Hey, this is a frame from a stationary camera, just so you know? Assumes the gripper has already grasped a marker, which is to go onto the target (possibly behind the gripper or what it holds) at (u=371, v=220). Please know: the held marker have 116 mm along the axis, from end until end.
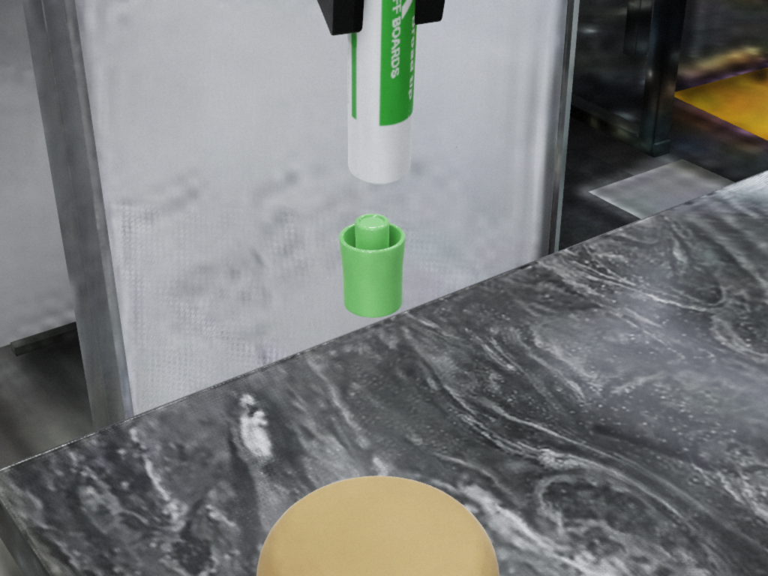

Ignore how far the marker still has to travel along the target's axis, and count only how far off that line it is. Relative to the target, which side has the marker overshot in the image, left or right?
Right
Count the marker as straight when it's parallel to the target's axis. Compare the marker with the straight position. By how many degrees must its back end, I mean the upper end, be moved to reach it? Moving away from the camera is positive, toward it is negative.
+11°
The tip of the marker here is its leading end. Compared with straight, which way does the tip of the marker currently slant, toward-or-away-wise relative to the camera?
Away from the camera
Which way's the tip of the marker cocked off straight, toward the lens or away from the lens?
Away
